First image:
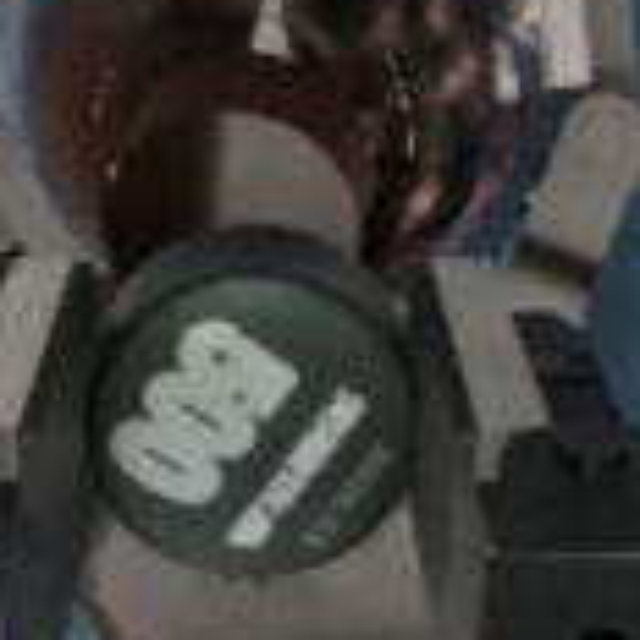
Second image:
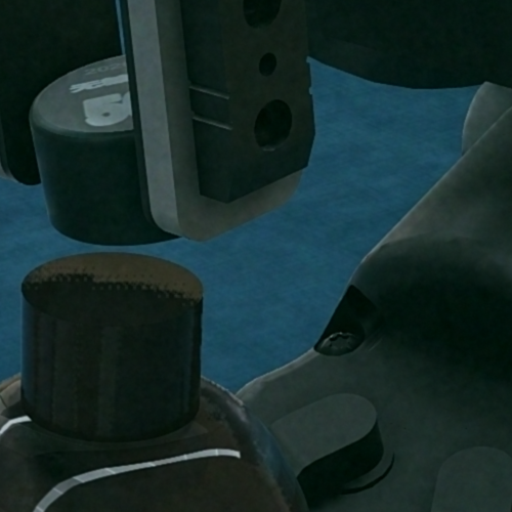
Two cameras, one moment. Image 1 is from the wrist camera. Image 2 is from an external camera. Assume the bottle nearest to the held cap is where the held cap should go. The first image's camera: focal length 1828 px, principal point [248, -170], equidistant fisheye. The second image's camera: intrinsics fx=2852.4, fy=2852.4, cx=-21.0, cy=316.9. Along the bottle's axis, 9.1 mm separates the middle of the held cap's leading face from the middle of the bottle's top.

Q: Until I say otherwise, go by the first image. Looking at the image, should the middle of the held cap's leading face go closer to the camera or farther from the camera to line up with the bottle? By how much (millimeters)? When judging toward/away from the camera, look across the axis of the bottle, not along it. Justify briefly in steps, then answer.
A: The first image: leading end at [253, 370], bottle at [229, 231]
The second image: leading end at [151, 198], bottle at [112, 287]
Let g be the gap along the axis, d the offset away from the first image's camera, and s the offset to the right in the first image
s ≈ 5.0 mm
In the first image it looks 11.7 mm out along the axis: 0.43 g + 0.9 d - 0.03 s = 11.7
In the second image it looks 11.9 mm out along the axis: 0.91 g + 0.21 d + 0.36 s = 11.9
Solving: g = 9.1 mm, d = 8.8 mm
Answer: closer, 8.8 mm
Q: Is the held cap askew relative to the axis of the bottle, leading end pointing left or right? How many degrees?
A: left, 3 degrees
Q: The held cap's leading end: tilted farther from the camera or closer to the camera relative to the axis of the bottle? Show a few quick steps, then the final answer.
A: If it were straight, the held cap would be seen about 30° from end-on
It's seen about 20° from end-on
Its rear end leans 30 - 20 = 10° closer to the camera, so its leading end points farther from the camera
Answer: farther
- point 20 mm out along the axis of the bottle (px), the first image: [202, 331]
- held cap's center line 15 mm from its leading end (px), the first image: [252, 432]
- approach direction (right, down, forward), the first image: [0.10, -0.21, 0.97]
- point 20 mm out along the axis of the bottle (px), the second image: [113, 146]
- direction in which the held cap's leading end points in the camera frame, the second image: [0.19, 0.88, 0.44]
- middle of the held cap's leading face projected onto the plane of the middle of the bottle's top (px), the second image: [150, 260]
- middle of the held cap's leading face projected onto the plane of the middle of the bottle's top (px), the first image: [262, 324]
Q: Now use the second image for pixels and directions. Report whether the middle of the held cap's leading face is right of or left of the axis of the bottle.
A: right
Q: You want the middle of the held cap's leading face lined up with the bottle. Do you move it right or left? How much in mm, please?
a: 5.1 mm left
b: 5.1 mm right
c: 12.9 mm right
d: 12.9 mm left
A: a
